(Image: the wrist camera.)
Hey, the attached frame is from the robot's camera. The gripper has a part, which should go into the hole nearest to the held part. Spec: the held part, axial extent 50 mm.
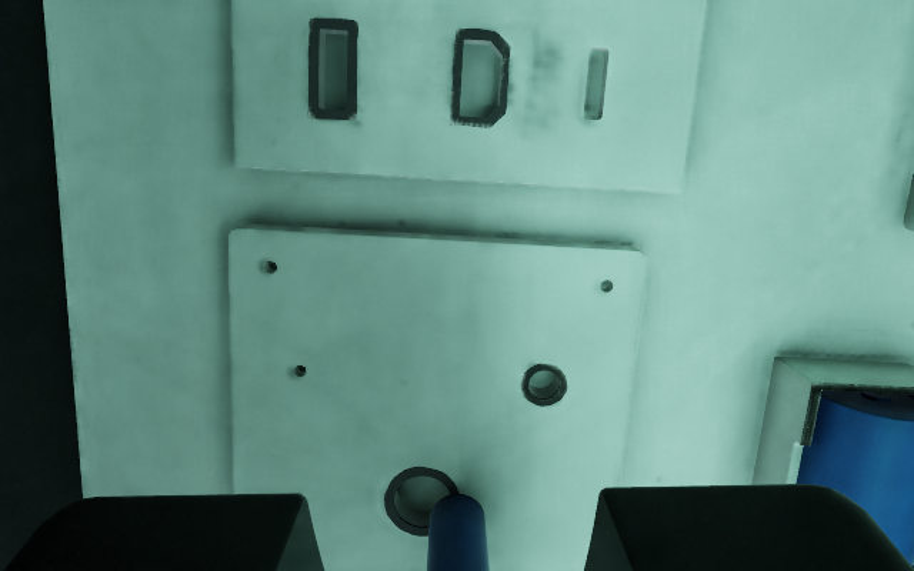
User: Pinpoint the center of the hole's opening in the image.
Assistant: [422, 502]

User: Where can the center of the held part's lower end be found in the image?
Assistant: [457, 517]

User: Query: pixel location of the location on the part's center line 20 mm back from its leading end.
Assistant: [457, 561]

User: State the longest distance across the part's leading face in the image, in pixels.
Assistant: 55 px

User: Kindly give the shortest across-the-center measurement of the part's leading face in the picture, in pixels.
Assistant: 50 px

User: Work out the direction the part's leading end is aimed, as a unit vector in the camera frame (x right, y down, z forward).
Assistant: [-0.01, -0.20, 0.98]

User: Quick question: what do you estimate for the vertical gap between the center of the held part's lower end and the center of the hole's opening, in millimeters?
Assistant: 2 mm

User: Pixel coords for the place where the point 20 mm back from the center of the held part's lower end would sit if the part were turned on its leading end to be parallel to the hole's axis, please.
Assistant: [457, 562]

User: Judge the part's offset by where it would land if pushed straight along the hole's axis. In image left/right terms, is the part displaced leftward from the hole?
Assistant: No

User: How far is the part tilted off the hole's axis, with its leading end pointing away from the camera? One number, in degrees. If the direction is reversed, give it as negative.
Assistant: 1

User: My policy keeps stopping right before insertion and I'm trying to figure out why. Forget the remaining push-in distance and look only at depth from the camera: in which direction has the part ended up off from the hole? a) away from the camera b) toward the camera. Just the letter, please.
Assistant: a
